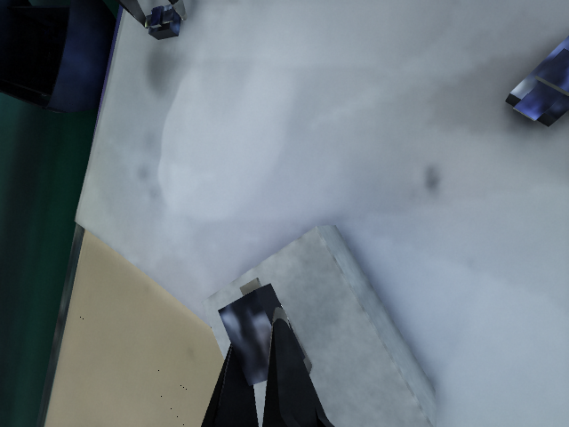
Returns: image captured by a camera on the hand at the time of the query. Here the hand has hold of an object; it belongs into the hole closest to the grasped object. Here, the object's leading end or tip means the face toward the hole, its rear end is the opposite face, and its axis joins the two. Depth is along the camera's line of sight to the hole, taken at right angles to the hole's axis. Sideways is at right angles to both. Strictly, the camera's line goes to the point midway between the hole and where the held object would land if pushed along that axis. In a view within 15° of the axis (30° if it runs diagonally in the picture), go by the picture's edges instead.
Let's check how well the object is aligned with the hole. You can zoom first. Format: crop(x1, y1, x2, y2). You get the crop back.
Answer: crop(170, 167, 430, 427)
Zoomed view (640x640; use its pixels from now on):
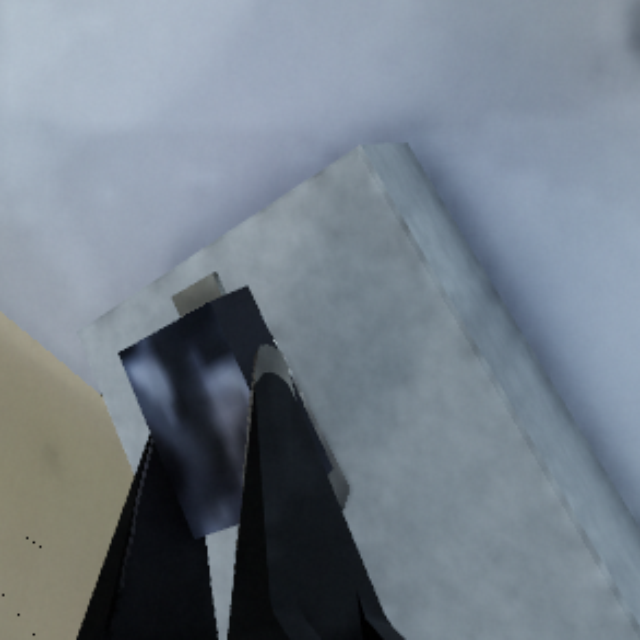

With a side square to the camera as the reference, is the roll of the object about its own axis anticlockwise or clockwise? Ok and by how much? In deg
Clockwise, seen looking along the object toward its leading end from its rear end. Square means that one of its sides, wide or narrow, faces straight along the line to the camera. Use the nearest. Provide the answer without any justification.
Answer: 7 degrees clockwise

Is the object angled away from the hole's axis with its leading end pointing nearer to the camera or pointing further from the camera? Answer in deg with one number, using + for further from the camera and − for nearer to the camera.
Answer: -3

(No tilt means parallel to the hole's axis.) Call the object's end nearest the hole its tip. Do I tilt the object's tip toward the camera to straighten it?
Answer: No.

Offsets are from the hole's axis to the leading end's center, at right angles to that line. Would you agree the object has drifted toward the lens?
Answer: Yes

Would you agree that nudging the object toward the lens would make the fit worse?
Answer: Yes

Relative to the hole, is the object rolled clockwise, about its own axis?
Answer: Yes
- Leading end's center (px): (253, 386)
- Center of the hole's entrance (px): (275, 437)
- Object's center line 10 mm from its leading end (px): (212, 414)
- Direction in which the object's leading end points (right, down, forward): [0.51, -0.02, 0.86]
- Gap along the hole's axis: 30.8 mm
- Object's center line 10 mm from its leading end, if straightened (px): (215, 411)
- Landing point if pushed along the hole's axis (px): (337, 331)
